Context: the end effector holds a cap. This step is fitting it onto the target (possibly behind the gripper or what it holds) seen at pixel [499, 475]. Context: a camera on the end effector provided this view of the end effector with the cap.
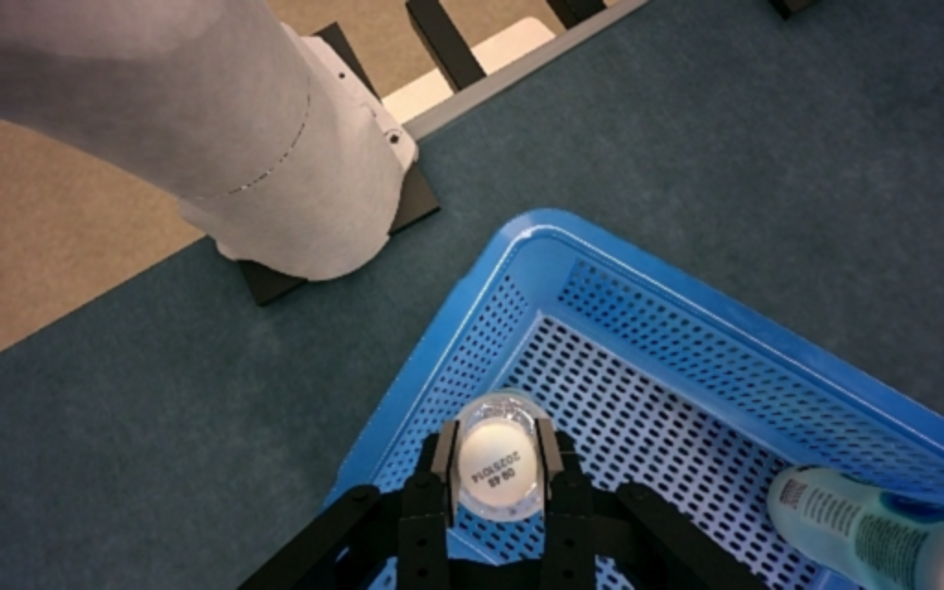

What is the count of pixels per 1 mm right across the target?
2.5
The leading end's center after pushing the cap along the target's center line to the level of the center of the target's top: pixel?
(498, 454)
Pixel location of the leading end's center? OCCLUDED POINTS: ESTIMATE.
(498, 456)
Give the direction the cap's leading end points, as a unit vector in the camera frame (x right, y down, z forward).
[0.08, 0.17, 0.98]
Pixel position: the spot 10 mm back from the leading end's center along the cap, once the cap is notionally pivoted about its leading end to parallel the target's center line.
(497, 461)
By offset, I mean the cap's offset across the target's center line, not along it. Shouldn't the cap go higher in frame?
No
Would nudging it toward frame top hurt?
Yes
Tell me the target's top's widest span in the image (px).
66
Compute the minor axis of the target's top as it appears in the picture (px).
61
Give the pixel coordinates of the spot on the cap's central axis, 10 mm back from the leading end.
(497, 461)
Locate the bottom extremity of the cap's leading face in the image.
(498, 497)
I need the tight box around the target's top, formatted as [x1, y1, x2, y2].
[469, 443, 530, 508]
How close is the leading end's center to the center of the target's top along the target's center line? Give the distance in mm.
Unclear when looking along the axis: roughly 2 to 22 mm. A side view would help.
